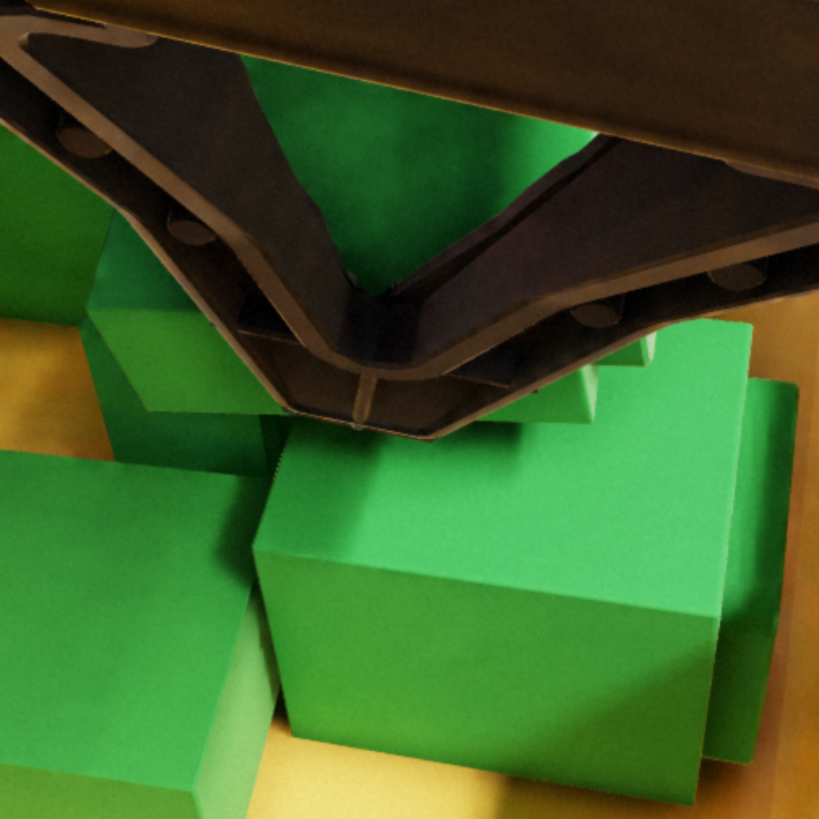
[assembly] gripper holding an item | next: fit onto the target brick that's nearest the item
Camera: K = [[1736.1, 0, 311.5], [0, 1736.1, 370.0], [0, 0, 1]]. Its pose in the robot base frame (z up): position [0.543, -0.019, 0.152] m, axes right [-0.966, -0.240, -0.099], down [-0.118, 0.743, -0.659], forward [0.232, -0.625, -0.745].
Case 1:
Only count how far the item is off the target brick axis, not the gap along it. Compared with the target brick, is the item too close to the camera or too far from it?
Too far
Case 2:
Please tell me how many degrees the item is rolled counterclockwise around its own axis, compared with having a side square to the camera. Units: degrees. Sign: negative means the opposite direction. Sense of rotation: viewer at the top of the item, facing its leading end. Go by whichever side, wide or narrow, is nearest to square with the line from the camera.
-24
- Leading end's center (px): (390, 263)
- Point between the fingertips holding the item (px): (387, 217)
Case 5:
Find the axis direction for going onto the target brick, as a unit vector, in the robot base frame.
[0.00, 0.00, -1.00]
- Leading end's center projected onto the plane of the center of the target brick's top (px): (397, 334)
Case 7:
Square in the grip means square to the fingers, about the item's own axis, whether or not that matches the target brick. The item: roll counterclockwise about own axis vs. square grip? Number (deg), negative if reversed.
1
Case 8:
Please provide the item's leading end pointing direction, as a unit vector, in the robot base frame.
[-0.11, -0.16, -0.98]
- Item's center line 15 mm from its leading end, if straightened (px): (378, 132)
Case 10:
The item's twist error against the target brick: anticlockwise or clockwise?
The twist error is anticlockwise.
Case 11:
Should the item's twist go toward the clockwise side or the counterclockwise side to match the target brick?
clockwise
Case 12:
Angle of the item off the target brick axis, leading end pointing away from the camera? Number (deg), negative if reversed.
8
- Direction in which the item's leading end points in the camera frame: [0.24, 0.54, 0.81]
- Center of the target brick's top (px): (511, 430)
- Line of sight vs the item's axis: 38 degrees
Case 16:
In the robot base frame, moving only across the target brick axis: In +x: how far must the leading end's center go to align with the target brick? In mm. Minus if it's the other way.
-12
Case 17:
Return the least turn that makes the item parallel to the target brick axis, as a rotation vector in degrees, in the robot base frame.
[9, -6, 0]
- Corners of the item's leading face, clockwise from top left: (221, 127), (627, 118), (593, 426), (146, 412)
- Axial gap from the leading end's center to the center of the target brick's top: 9 mm
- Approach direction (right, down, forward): [0.10, 0.66, 0.75]
